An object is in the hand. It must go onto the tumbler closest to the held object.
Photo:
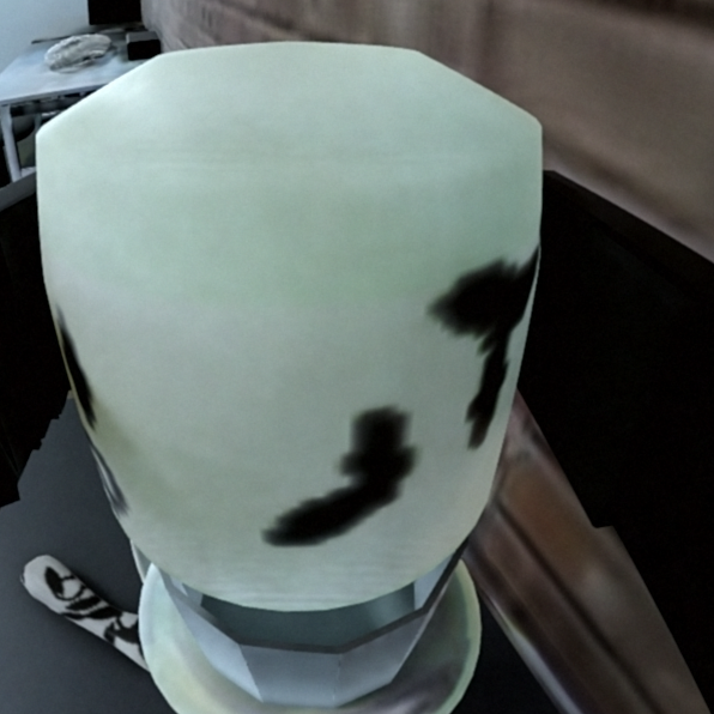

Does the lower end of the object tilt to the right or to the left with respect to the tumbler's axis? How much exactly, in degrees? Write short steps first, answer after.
Lower end at (297, 437)
50 mm back along its center line: (288, 137)
If it were straight, that would be at (294, 149)
The difference has a component of 6.9 px to the left
At about 8.4 px/mm, that's 6.9 / 8.4 = 0.8 mm
Its upper end leans asin(0.8 / 50) = 1° that way, so its lower end points to the right
Answer: right, 1°
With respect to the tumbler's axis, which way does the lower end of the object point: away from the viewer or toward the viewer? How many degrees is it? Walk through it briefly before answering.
If it were straight, the object would be seen about 39° from end-on
It's seen about 45° from end-on
Its upper end leans 45 - 39 = 6° away from the viewer, so its lower end points toward the viewer
Answer: toward, 6°
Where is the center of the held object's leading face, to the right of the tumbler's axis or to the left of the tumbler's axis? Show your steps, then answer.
Lower end at (297, 437), tumbler at (306, 502)
Gap along the axis ≈ 12.6 mm
Pushed straight on, it lands at (298, 479)
Its miss has a component of 7.2 px to the left
Scale that way ≈ 5.55 px/mm
Offset = 7.2 / 5.55 = 1.3 mm
Answer: left
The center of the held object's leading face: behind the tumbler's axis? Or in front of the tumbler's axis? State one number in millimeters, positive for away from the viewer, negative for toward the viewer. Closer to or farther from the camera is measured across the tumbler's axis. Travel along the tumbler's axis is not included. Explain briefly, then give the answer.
Lower end at (297, 437), tumbler at (306, 502)
Gap along the axis ≈ 12.6 mm
Pushed straight on, it lands at (298, 479)
Its miss has a component of 22.9 px away from the viewer
Scale that way ≈ 4.46 px/mm
Offset = 22.9 / 4.46 = 5.1 mm
Answer: +5.1
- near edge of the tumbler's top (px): (311, 654)
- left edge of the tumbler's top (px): (147, 496)
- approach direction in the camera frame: [-0.03, 0.87, 0.49]
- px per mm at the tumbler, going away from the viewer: 4.6
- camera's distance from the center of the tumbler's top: 9.9 cm
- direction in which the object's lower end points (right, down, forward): [-0.01, 0.92, 0.39]
